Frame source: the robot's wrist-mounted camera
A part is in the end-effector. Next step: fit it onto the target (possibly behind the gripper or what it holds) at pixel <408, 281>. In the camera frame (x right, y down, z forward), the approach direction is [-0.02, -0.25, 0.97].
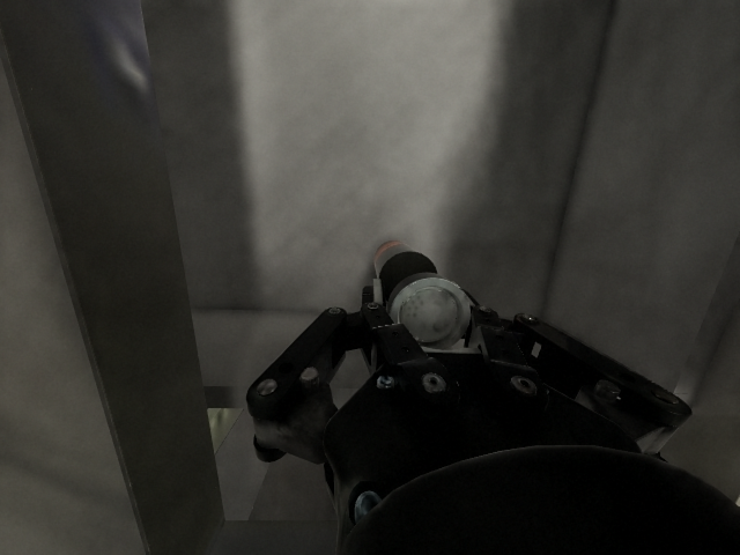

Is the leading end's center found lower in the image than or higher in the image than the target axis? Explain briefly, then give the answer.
Leading end at (424,308), target at (408,281)
Gap along the axis ≈ 33.6 mm
Pushed straight on, it lands at (412,289)
Its miss has a component of 8.8 px down in the image
Scale that way ≈ 1.42 px/mm
Offset = 8.8 / 1.42 = 6.2 mm
Answer: lower
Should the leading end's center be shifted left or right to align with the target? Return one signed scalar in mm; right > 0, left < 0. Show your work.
Leading end at (424,308), target at (408,281)
Gap along the axis ≈ 33.6 mm
Pushed straight on, it lands at (412,289)
Its miss has a component of 4.5 px right
Scale that way ≈ 1.47 px/mm
Offset = 4.5 / 1.47 = 3.1 mm
Answer: -3.1
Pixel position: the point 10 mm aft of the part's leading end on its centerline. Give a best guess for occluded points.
(428,315)
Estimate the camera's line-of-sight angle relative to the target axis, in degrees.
18°
